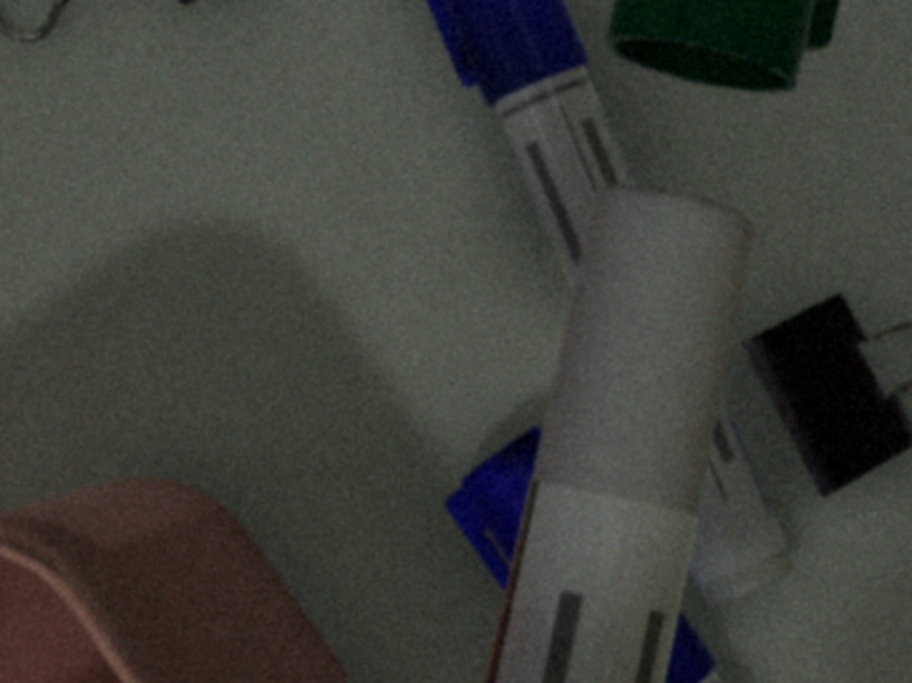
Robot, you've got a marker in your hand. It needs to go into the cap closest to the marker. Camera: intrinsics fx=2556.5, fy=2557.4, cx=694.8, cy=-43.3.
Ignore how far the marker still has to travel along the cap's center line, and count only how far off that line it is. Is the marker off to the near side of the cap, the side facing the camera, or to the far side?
far
